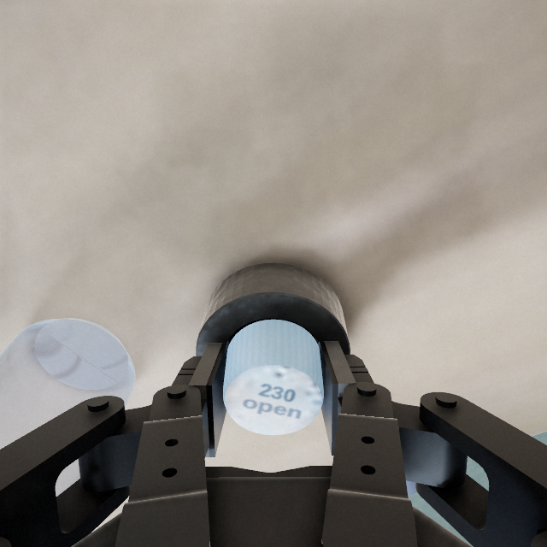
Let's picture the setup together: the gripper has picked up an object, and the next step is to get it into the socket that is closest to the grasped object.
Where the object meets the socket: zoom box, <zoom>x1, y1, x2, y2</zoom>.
<zoom>150, 240, 330, 420</zoom>
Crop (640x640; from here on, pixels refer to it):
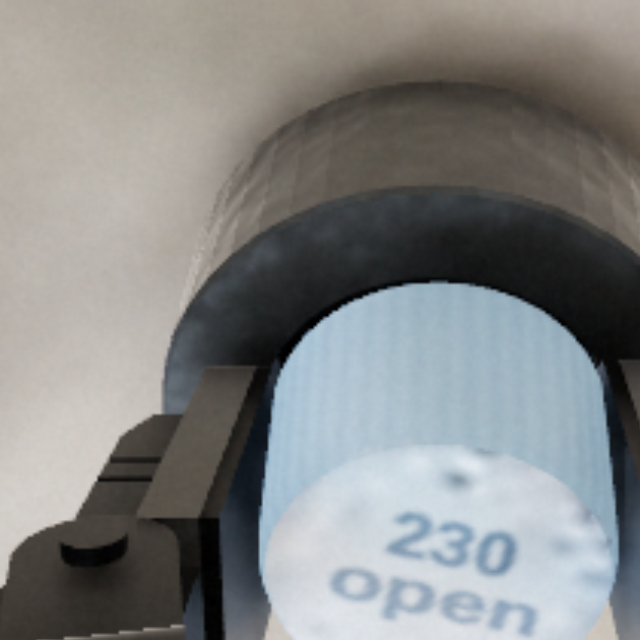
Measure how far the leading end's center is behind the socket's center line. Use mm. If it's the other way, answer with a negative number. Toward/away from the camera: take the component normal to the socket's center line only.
-2.2
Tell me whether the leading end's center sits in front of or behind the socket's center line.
in front
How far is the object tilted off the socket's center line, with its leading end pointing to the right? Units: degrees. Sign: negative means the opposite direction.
-1
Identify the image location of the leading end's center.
[439, 413]
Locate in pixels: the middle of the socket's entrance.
[436, 421]
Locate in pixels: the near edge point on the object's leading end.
[442, 277]
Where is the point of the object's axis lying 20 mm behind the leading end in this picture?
[438, 558]
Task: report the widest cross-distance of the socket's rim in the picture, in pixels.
351 px
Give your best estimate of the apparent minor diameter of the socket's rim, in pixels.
271 px
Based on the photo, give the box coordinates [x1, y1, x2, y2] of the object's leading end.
[273, 278, 605, 534]
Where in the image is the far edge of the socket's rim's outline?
[433, 550]
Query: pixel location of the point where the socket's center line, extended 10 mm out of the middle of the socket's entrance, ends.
[435, 489]
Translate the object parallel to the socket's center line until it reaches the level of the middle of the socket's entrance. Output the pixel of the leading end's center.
[439, 405]
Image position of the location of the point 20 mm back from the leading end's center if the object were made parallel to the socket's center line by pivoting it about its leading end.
[435, 558]
